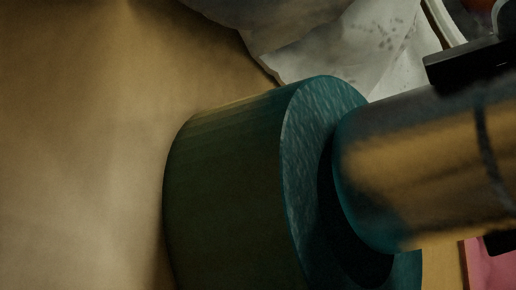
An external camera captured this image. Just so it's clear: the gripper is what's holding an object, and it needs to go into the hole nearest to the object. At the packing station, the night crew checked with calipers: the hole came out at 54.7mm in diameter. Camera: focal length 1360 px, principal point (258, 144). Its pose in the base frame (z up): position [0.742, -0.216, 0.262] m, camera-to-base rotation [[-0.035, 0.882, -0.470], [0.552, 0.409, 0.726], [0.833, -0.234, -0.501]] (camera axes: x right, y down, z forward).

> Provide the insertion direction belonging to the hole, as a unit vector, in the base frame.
[0.00, 0.00, -1.00]
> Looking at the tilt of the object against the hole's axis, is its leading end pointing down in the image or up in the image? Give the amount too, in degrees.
Down, 1 deg
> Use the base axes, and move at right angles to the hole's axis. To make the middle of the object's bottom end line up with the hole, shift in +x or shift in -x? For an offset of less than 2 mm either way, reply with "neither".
+x
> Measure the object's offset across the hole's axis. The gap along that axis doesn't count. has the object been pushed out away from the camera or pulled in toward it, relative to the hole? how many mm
pushed out away from the camera, 6 mm
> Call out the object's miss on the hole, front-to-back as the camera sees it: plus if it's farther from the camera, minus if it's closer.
+6 mm
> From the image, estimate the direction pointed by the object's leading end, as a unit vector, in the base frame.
[0.01, 0.00, -1.00]
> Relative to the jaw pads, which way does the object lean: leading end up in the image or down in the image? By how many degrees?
Down, 2 deg
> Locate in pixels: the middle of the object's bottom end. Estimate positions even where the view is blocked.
(364, 183)
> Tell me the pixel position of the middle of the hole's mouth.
(357, 211)
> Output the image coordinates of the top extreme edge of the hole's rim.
(338, 136)
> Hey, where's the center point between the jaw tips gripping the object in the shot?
(444, 161)
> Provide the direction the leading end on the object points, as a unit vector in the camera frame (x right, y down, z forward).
[-0.83, 0.25, 0.49]
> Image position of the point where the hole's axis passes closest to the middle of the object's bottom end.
(363, 210)
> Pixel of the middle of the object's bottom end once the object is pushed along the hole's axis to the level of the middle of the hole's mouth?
(358, 185)
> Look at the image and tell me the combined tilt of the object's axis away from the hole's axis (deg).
1 deg
